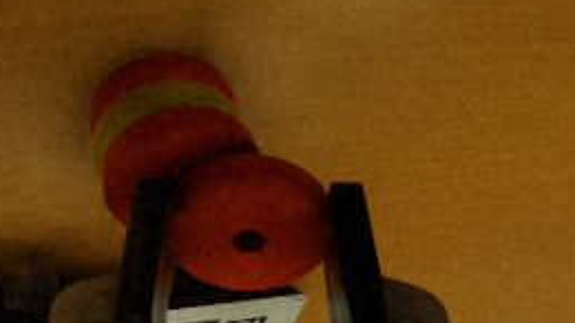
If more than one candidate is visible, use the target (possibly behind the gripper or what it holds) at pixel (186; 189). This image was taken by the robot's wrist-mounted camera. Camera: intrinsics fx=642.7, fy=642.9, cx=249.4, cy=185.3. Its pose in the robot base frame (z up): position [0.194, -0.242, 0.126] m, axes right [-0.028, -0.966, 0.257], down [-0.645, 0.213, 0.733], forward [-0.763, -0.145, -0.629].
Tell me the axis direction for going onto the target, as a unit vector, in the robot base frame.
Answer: [0.00, 0.00, -1.00]
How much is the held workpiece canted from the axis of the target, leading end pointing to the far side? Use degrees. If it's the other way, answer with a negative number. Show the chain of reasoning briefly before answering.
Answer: If it were straight, the held workpiece would be seen about 53° from end-on
It's seen about 46° from end-on
Its back end leans 53 - 46 = 7° to the near side, so its leading end points to the far side
=> 7
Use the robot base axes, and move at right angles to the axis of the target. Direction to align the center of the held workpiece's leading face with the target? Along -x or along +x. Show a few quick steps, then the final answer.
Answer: Move right ≈ -12.4 mm, along [0.12, -0.99, 0.00]
Move to the far side ≈ -5.3 mm, along [-0.99, -0.12, 0.00]
x: -12.4 × 0.12 + -5.3 × -0.99 = 3.8 mm
=> +x
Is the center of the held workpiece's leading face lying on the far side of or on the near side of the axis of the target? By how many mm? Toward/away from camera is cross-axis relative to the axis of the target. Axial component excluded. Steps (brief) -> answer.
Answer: Leading end at (249, 212), target at (186, 189)
Gap along the axis ≈ 7.5 mm
Pushed straight on, it lands at (241, 188)
Its miss has a component of 14.3 px to the far side
Scale that way ≈ 2.69 px/mm
Offset = 14.3 / 2.69 = 5.3 mm
=> far side, 5.3 mm
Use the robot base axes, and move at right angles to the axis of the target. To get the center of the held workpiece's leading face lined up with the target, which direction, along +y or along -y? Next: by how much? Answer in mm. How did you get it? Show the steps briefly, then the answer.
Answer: Move right ≈ -12.4 mm, along [0.12, -0.99, 0.00]
Move to the far side ≈ -5.3 mm, along [-0.99, -0.12, 0.00]
y: -12.4 × -0.99 + -5.3 × -0.12 = 12.9 mm
=> +y, 12.9 mm
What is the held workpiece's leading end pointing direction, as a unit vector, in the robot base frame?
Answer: [-0.11, -0.25, -0.96]
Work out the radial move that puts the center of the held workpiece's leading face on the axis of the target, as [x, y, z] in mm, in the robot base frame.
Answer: [3.8, 13.0, 0.0]
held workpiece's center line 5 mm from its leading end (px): (249, 227)
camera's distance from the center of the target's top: 15.1 cm
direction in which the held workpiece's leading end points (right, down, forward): [0.00, -0.69, 0.72]
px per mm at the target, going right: 4.3
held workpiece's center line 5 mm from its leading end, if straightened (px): (254, 228)
